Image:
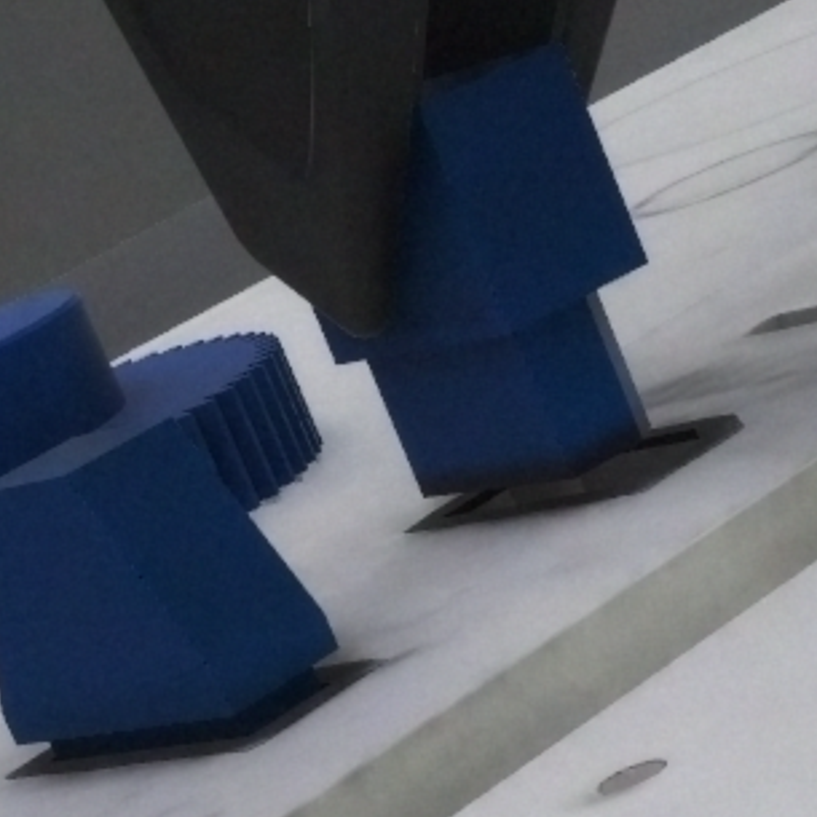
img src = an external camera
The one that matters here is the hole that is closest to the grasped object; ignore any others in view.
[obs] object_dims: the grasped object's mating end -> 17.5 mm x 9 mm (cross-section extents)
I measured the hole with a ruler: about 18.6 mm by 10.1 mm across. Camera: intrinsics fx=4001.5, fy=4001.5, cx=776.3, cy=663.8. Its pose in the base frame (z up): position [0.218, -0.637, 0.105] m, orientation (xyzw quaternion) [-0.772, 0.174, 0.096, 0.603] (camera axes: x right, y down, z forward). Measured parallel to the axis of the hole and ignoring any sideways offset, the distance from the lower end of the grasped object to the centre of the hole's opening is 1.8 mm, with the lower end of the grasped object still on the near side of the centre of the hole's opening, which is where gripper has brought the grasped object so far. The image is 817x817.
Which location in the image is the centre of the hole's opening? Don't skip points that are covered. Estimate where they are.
x=583, y=470

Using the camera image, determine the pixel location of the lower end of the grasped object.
x=548, y=460

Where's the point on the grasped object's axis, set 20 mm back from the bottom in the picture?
x=430, y=169

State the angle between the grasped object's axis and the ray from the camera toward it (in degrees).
80 degrees

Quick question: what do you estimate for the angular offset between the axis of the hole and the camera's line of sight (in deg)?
79 degrees

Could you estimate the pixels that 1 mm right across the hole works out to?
15.5

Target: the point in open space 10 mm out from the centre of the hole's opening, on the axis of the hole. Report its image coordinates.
x=526, y=328

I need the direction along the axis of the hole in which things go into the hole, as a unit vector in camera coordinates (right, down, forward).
[0.36, 0.90, 0.25]

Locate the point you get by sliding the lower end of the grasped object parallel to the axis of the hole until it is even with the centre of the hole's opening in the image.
x=559, y=486

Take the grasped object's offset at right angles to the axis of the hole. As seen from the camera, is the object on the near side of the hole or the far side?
near

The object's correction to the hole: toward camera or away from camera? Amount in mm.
Away from camera, 2 mm.

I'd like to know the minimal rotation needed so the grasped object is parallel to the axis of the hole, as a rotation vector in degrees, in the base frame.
[1, 0, 0]

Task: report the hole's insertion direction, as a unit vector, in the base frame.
[0.00, 0.00, -1.00]

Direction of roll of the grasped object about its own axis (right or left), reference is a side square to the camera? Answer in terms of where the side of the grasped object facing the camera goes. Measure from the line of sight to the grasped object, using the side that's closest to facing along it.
Right

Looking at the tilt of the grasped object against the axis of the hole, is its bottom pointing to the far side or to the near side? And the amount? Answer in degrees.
Near side, 1 degree

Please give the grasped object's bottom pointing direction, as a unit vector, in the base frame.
[0.00, -0.02, -1.00]

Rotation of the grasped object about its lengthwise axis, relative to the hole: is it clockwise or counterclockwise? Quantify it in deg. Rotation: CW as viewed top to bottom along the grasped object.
Clockwise, 10 degrees

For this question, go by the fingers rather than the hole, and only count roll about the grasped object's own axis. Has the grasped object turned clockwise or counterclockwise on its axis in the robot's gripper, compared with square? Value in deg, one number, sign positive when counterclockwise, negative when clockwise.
-3

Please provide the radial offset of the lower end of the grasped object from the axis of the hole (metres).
0.003 m

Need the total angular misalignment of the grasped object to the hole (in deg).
1 degree
